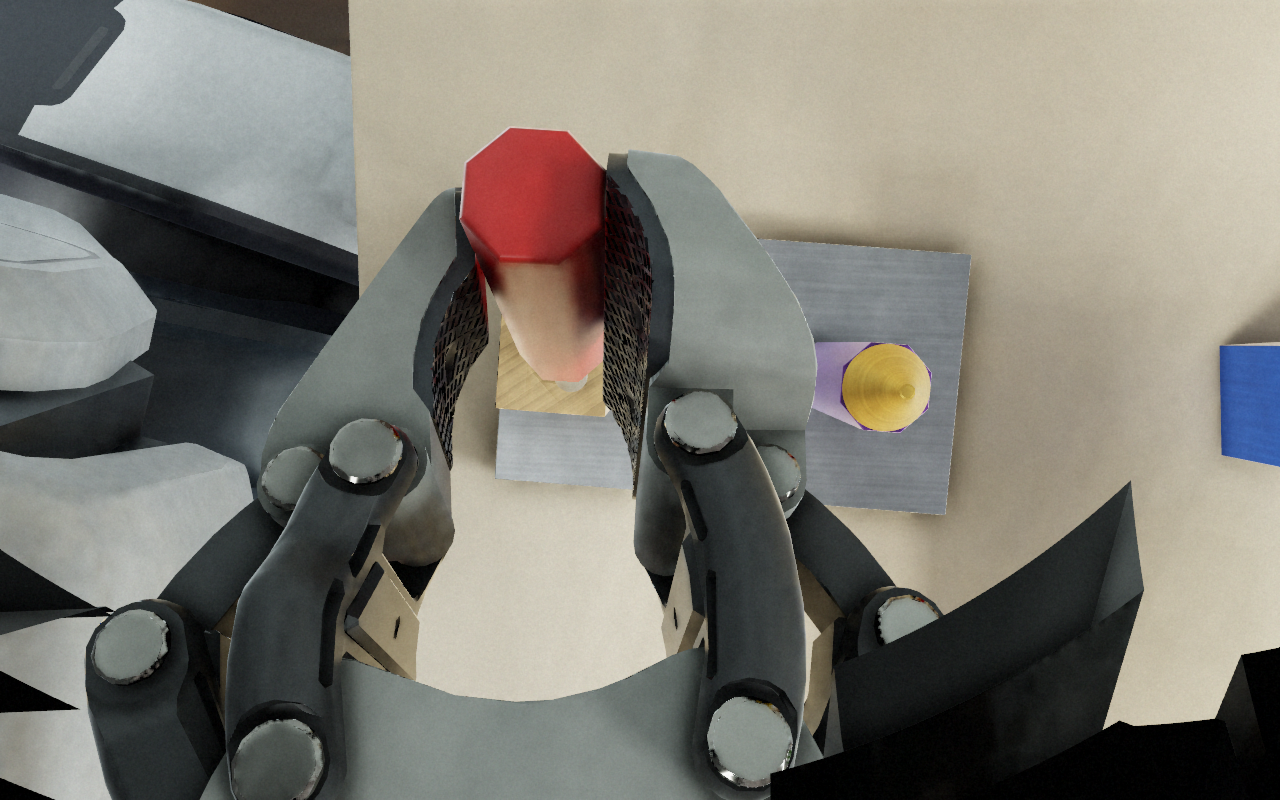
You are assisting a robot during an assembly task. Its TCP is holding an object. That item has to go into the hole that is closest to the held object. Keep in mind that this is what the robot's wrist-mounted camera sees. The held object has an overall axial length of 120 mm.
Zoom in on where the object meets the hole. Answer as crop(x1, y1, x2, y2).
crop(520, 320, 660, 460)
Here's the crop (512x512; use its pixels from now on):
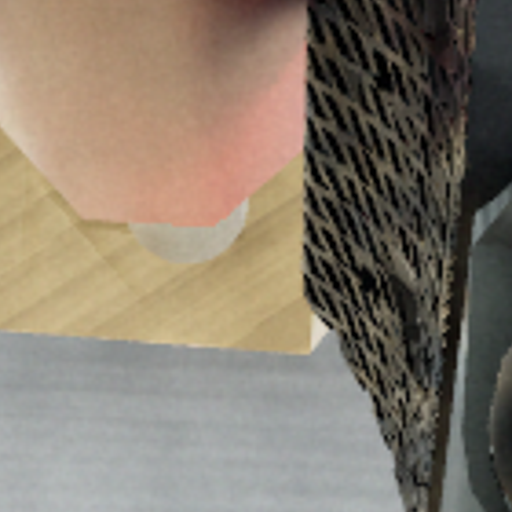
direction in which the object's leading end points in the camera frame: [-0.04, 0.16, 0.99]
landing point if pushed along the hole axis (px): (203, 199)
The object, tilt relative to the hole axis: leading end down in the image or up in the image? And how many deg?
13 deg down
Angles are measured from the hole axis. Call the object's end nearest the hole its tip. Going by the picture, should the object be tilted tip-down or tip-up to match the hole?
tip-up
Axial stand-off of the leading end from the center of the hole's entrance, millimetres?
Unclear from nearly end-on: about 0 to 17 mm. A side view would settle it.
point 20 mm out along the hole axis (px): (86, 142)
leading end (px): (186, 205)
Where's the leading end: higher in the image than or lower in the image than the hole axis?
lower
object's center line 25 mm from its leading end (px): (171, 129)
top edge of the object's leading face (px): (187, 146)
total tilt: 14 deg
